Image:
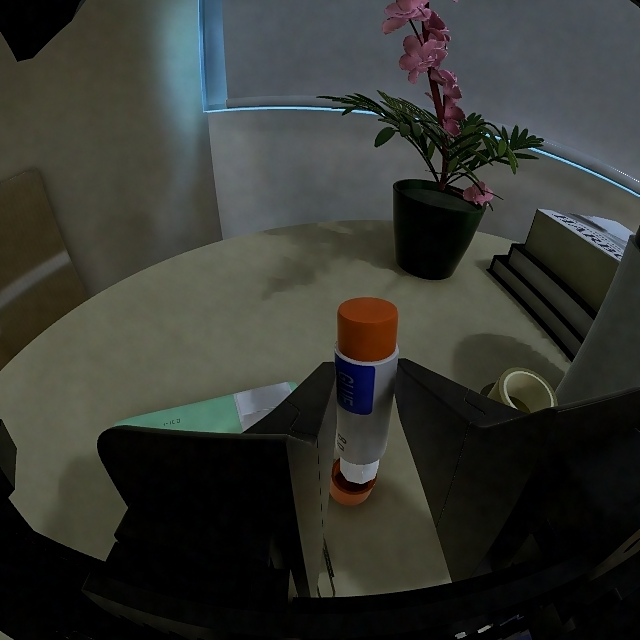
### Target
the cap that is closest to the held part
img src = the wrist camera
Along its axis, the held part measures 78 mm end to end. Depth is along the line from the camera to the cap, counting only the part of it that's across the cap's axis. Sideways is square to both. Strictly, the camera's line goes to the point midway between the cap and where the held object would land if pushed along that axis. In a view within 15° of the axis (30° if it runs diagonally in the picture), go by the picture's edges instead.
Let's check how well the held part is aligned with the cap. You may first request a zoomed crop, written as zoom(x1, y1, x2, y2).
zoom(260, 380, 430, 550)
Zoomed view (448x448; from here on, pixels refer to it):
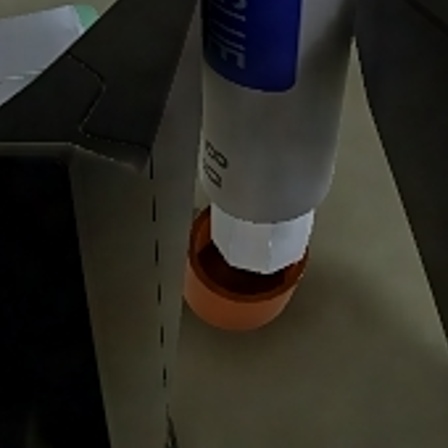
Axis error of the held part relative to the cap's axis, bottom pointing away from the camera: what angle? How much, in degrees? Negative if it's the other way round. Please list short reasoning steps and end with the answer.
Bottom at (261, 233)
30 mm back along its center line: (270, 113)
If it were straight, that would be at (290, 152)
The difference has a component of 34.2 px further from the camera
At about 6.01 px/mm, that's 34.2 / 6.01 = 5.7 mm
Its upper end leans asin(5.7 / 30) = 11° that way, so its bottom points nearer to the camera
=> -11
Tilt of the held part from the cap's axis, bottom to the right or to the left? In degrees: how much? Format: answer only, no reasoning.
9° right
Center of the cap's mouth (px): (248, 247)
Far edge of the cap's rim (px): (263, 203)
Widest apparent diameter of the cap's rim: 105 px
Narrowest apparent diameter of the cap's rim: 93 px
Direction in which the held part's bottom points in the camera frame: [0.04, 0.89, 0.46]
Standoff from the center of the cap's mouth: 6.4 mm
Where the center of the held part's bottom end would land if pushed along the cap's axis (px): (256, 247)
